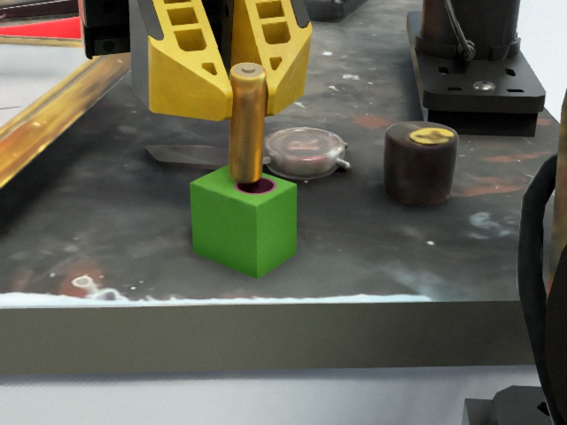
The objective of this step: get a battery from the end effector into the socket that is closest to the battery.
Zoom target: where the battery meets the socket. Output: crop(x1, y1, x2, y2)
crop(160, 30, 360, 230)
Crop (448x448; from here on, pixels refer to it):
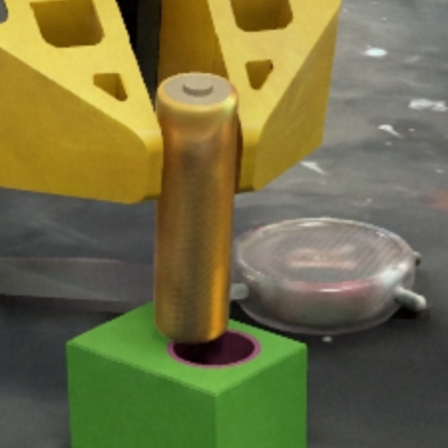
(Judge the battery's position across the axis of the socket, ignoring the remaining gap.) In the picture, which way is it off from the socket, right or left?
left
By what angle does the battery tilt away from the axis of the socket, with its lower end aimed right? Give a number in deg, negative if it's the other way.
-2.3
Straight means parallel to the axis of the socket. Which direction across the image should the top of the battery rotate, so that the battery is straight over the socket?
Left
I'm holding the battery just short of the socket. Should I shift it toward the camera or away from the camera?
I should shift it toward the camera.
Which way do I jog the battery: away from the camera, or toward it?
toward
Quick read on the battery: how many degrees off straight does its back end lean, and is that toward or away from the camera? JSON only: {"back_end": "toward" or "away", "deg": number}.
{"back_end": "toward", "deg": 9.8}
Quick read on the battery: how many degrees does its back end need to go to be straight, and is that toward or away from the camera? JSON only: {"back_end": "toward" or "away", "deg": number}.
{"back_end": "away", "deg": 9.8}
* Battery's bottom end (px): (191, 324)
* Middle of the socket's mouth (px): (213, 347)
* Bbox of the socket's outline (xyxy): [173, 330, 254, 365]
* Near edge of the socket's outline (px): (214, 365)
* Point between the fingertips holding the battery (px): (203, 164)
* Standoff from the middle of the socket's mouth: 2.0 mm
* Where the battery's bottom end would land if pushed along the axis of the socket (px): (191, 333)
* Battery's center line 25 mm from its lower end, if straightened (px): (188, 199)
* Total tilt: 10.0 degrees
